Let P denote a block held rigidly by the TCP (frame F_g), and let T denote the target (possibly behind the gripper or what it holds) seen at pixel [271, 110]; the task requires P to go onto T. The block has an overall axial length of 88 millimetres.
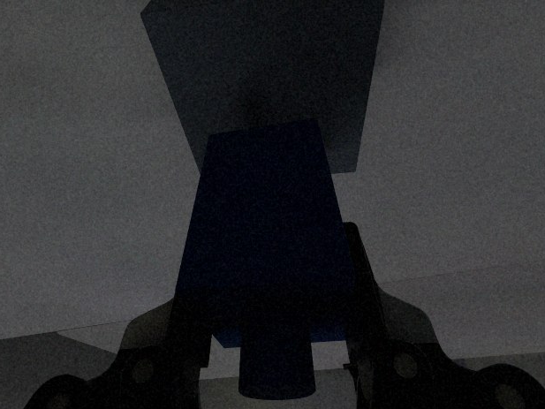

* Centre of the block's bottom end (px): [270, 168]
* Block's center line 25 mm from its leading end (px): [271, 208]
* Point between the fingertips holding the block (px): [272, 238]
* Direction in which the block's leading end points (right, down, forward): [0.00, -0.74, 0.67]
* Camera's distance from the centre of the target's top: 14.7 cm
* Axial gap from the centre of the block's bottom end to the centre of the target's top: 25.4 mm
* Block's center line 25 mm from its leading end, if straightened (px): [271, 210]

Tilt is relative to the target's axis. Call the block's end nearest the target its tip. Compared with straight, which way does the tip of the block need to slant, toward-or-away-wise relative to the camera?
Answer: Toward the camera

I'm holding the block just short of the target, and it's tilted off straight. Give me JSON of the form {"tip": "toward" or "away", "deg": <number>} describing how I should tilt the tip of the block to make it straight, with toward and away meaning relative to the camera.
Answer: {"tip": "toward", "deg": 2.6}

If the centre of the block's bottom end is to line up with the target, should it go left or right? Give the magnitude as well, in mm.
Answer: 1.0 mm right

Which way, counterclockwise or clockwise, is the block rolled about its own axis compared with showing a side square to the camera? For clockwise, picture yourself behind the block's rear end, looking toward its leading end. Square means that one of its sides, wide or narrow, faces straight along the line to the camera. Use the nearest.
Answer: Counterclockwise

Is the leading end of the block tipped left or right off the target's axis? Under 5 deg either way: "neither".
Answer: neither

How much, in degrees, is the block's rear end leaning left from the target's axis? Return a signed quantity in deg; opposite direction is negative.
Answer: -0.2

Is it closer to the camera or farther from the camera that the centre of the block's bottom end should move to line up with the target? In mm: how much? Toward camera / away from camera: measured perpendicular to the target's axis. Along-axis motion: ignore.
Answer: 14.0 mm closer

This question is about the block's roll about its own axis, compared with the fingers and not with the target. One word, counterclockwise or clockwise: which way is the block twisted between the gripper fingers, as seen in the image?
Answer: counterclockwise

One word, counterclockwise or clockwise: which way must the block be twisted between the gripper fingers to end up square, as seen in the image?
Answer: clockwise

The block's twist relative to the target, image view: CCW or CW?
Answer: CCW
